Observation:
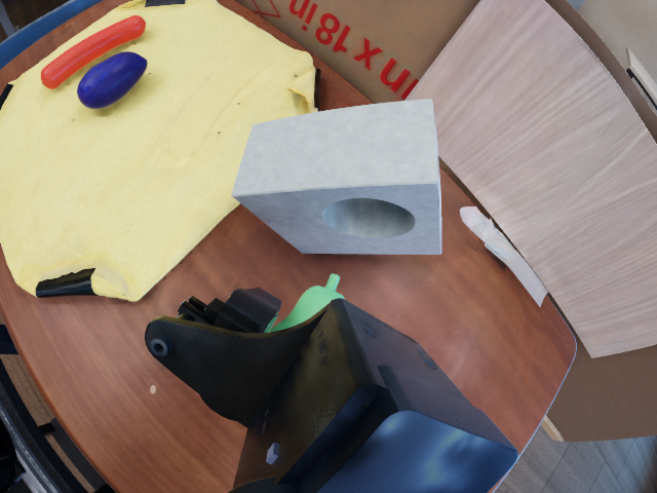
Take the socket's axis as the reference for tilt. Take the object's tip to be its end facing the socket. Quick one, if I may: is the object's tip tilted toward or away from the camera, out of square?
Toward
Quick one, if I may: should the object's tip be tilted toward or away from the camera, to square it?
Away
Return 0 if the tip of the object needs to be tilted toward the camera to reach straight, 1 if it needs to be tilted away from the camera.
1
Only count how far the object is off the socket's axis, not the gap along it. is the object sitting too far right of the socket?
no
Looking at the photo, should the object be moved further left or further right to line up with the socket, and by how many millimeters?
Further right, 11 mm
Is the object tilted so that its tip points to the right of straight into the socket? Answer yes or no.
yes
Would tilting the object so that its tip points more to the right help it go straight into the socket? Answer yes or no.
no
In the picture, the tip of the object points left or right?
right
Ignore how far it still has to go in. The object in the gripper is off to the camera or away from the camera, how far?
Away from the camera, 4 mm.
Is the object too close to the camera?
No.
